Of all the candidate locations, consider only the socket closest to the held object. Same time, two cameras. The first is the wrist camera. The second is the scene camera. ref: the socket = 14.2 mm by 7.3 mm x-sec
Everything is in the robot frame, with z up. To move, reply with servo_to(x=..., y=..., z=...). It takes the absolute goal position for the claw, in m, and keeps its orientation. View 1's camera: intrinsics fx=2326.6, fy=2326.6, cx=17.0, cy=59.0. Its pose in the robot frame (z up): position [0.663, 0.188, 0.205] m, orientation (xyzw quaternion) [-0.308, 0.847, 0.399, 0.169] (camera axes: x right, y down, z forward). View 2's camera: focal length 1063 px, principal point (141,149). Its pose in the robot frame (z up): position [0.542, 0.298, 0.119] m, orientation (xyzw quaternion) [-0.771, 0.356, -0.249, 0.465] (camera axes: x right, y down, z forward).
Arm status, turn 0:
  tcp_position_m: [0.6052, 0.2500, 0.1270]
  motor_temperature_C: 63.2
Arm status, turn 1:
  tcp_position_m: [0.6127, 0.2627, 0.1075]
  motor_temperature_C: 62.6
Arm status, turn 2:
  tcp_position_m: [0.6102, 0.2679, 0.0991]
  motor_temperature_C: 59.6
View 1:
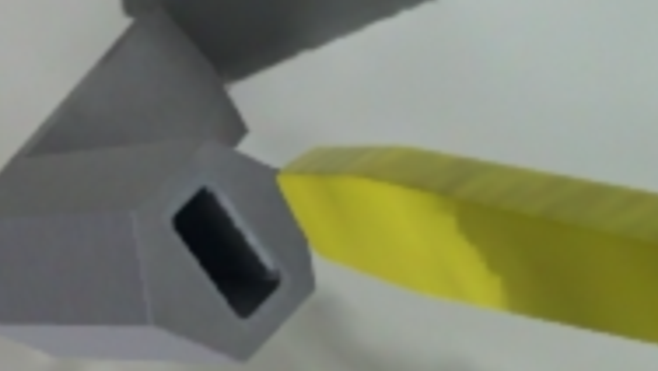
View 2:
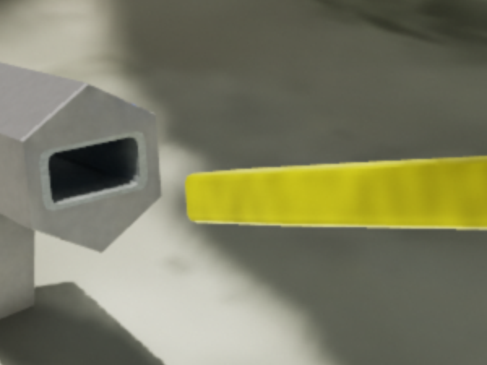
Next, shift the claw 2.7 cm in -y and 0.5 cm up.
servo_to(x=0.6102, y=0.2409, z=0.1041)
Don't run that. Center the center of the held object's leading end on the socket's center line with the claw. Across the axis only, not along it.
servo_to(x=0.6051, y=0.2699, z=0.0995)
